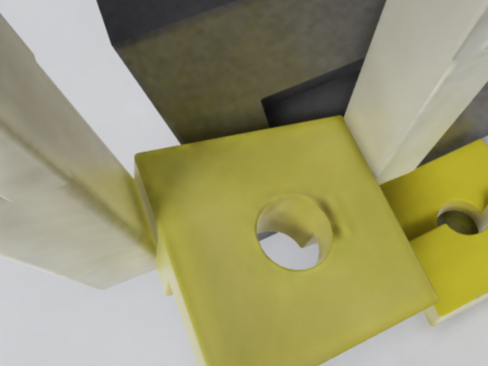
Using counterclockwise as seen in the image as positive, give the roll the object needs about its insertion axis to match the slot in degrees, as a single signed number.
23

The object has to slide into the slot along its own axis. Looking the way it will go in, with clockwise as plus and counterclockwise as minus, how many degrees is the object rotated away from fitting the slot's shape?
+23°

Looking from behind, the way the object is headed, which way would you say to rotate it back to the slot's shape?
Counterclockwise.

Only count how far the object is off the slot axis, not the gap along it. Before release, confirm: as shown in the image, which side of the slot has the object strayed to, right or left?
Left

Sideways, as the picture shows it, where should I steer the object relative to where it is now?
Further right

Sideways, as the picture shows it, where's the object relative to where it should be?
Too far left

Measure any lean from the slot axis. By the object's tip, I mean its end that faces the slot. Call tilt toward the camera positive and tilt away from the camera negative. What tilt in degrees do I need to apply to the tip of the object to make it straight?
-7°

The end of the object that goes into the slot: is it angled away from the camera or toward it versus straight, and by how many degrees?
Toward the camera, 7°

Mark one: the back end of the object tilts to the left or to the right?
left

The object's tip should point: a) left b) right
a

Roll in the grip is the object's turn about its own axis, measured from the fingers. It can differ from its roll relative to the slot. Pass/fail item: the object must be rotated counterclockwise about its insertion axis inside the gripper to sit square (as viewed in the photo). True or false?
True

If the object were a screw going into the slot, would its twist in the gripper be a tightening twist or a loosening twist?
It would be a tightening twist of 16 degrees.

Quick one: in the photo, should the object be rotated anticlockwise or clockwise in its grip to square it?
It should be rotated anticlockwise in its grip.
